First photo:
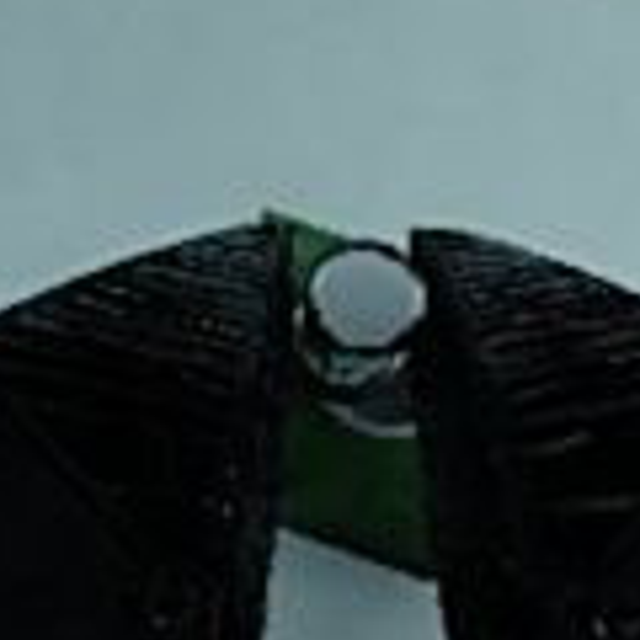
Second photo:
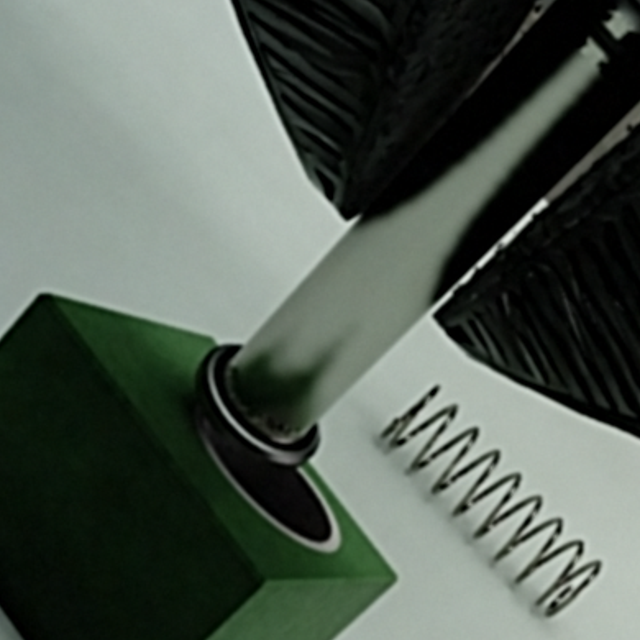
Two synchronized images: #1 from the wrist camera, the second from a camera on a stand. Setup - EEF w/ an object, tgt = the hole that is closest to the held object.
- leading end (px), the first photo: (345, 343)
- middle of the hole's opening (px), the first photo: (390, 357)
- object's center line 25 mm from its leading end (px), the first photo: (352, 328)
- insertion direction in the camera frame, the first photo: [-0.03, 0.39, 0.92]
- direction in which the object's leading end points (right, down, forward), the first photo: [-0.03, 0.06, 1.00]
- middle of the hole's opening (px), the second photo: (269, 476)
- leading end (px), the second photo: (253, 412)
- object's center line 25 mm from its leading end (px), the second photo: (402, 256)
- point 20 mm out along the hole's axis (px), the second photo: (403, 343)
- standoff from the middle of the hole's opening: 3.5 mm
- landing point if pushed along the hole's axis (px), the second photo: (231, 435)
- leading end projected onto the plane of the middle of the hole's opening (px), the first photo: (344, 354)
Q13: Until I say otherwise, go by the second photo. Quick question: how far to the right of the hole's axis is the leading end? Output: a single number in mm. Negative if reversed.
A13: -5.8
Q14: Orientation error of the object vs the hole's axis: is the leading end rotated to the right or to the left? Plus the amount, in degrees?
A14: 0°
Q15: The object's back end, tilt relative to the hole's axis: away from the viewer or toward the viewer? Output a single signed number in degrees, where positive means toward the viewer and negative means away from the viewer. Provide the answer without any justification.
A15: +19
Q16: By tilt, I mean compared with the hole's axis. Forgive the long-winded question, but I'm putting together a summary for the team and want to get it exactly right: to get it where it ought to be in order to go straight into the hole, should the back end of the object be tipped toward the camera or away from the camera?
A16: Away
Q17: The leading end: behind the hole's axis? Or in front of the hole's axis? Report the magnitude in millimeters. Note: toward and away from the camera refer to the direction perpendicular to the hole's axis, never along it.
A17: 0.5 mm behind
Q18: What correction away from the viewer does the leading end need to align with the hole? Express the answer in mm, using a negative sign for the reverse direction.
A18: -0.5
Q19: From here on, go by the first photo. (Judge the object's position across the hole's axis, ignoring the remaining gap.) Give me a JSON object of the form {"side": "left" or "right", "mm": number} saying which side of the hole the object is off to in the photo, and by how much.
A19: {"side": "left", "mm": 5.9}
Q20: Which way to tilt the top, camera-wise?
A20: Away from the camera.
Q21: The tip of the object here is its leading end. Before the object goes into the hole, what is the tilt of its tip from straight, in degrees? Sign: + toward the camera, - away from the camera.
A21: -19°
